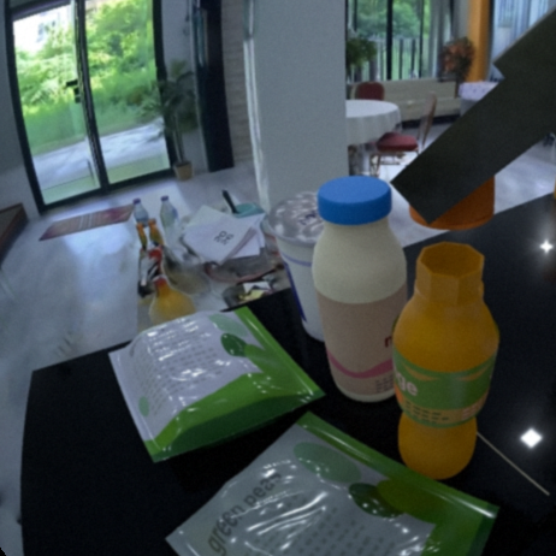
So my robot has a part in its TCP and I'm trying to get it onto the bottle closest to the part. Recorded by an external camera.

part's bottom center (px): (451, 211)
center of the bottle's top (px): (451, 258)
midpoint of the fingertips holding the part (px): (431, 177)
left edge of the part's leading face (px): (409, 211)
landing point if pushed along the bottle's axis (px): (449, 249)
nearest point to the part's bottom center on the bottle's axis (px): (453, 220)

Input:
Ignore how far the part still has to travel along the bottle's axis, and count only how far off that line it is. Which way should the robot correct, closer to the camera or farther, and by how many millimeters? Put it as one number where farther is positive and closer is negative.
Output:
-7 mm

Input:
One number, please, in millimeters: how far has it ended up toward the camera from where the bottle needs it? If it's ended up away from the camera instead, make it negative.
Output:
-7 mm

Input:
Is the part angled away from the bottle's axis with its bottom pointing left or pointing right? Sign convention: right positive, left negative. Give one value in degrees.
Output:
4
